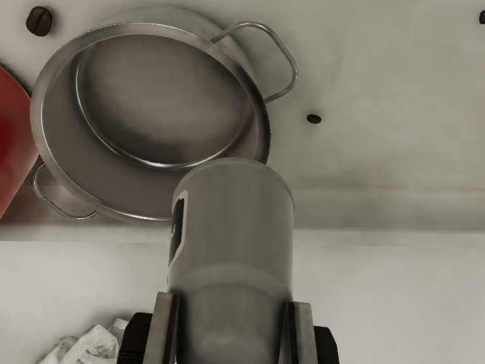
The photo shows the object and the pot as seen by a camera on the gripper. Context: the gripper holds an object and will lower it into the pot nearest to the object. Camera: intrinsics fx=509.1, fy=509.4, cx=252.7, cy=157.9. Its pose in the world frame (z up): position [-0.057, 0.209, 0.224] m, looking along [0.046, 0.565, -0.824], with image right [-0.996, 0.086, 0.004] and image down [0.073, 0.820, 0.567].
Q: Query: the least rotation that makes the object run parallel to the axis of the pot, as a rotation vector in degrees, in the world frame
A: [-1, 0, 0]

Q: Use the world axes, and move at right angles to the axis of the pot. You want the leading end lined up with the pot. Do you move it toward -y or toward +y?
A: -y

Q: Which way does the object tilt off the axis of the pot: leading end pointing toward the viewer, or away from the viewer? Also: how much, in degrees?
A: 1° away

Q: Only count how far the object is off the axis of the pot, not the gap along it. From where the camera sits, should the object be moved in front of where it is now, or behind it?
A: in front

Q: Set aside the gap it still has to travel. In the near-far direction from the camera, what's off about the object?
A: It's too far from the camera.

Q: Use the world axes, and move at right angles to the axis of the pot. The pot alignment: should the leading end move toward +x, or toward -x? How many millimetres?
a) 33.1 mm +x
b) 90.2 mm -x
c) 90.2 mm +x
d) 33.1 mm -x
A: a

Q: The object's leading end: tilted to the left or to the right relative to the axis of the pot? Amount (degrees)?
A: 0°

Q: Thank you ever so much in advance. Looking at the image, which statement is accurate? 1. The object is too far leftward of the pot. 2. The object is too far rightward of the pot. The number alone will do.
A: 2

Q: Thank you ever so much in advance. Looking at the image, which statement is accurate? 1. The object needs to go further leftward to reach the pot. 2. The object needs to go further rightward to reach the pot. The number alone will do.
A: 1

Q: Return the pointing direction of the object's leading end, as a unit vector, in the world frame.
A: [0.00, 0.02, -1.00]
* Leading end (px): [233, 207]
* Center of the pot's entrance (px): [151, 138]
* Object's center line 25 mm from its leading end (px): [231, 252]
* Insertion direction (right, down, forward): [0.00, -0.57, 0.82]
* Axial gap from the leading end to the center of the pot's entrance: 27.5 mm
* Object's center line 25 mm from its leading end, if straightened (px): [231, 253]
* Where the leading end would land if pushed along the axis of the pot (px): [235, 165]
